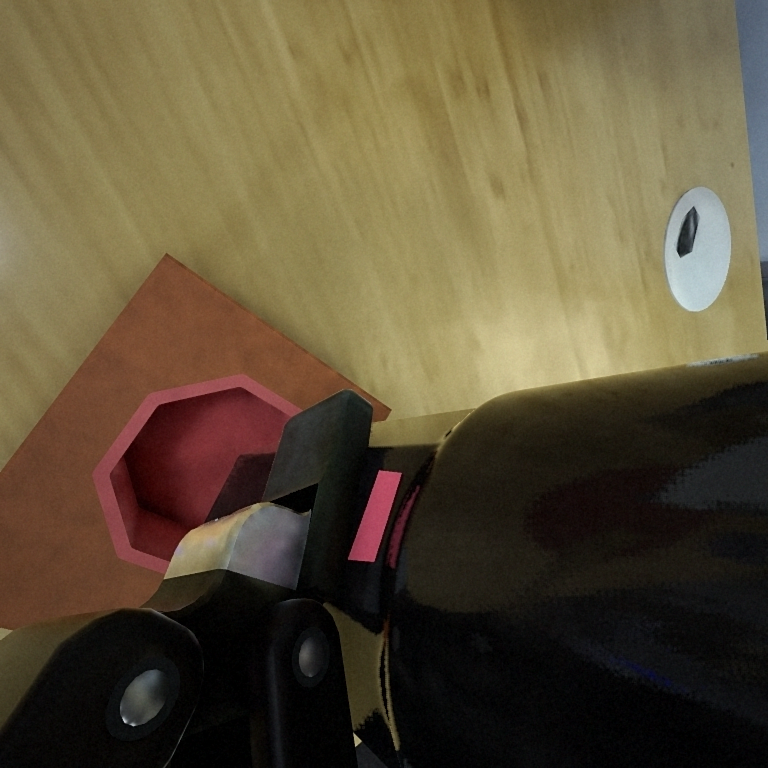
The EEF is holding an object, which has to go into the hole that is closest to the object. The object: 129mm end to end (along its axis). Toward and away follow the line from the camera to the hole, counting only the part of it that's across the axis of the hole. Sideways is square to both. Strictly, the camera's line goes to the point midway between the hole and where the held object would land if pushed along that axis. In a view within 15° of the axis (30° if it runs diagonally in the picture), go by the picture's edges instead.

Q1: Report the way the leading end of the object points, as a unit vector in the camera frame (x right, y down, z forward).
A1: [-0.69, 0.08, 0.72]
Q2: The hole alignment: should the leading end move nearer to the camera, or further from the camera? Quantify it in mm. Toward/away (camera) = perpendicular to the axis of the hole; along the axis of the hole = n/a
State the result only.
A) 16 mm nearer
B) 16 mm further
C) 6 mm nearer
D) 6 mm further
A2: A
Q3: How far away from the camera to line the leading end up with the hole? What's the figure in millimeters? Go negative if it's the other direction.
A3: -16
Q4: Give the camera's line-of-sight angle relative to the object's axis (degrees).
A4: 33
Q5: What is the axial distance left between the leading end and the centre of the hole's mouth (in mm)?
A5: 16
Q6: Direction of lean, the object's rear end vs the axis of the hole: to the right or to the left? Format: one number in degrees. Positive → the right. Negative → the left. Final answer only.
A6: 20
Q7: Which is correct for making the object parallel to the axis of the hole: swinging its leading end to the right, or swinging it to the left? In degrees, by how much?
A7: 20° right
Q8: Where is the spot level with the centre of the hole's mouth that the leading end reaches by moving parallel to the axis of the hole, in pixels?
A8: x=277, y=501
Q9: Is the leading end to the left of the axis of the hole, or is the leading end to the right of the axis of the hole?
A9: right
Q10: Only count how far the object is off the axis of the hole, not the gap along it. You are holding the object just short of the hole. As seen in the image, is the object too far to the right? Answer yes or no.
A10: Yes
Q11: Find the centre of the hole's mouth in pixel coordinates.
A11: x=222, y=480
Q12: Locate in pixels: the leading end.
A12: x=289, y=519
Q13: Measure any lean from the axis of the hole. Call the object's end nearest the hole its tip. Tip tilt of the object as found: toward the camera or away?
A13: As found, the tip is tilted 3° away from the camera.
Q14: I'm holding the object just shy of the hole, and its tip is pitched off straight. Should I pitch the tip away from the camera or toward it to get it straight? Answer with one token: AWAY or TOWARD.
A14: TOWARD
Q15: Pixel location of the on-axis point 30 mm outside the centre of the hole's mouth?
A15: x=234, y=516
